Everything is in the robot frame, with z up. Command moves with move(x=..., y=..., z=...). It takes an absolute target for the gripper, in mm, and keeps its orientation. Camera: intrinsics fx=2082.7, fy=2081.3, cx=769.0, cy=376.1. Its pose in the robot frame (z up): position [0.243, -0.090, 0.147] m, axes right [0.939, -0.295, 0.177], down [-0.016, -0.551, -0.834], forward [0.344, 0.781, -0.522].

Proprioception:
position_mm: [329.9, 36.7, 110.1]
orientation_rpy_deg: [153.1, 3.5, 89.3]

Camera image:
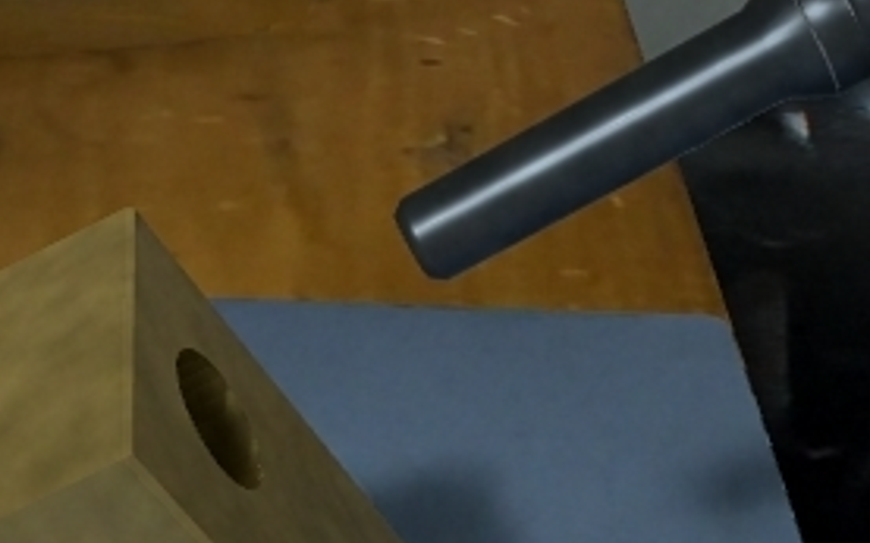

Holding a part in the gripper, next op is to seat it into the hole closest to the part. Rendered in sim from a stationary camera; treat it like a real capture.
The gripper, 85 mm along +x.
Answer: move(x=414.9, y=36.7, z=110.1)
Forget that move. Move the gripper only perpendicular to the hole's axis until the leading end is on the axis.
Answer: move(x=331.3, y=32.5, z=107.3)
